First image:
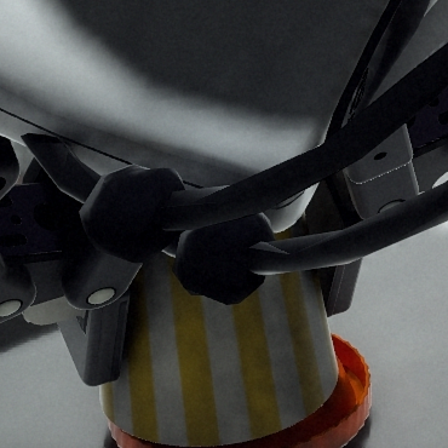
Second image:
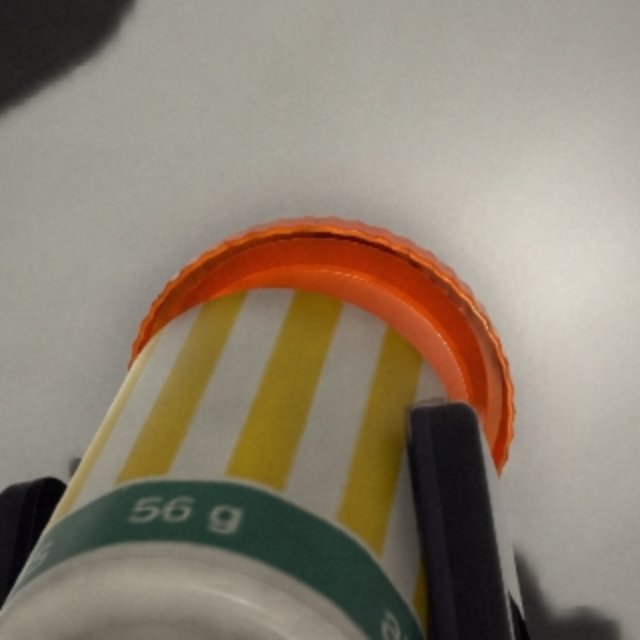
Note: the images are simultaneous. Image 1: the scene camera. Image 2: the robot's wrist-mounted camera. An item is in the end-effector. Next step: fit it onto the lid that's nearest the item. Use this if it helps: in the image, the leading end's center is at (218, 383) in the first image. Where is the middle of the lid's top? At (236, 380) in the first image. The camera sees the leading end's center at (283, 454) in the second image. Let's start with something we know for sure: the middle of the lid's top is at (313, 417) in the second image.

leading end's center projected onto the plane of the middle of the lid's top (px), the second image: (286, 445)
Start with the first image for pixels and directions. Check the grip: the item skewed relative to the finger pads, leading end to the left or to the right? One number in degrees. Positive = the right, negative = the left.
-1
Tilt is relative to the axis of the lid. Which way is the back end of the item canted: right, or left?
It's canted left.
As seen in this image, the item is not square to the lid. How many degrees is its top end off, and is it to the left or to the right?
2 degrees, to the left
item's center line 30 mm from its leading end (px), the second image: (238, 592)
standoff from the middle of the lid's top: 2 mm
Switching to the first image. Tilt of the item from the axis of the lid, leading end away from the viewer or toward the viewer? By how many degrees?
toward, 1°
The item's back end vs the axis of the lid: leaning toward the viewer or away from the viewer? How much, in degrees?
away, 1°
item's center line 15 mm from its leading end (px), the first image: (209, 315)
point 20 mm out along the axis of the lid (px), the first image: (228, 290)
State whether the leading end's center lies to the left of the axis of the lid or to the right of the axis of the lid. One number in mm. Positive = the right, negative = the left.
-4
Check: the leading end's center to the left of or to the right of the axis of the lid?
left
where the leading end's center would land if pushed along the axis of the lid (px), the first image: (220, 394)
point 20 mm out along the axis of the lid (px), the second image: (296, 497)
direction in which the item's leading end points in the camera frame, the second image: [0.18, -0.30, 0.94]
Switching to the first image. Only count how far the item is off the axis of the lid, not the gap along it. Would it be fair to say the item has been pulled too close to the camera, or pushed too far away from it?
pulled
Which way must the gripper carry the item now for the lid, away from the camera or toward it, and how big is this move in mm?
Away from the camera, 5 mm.
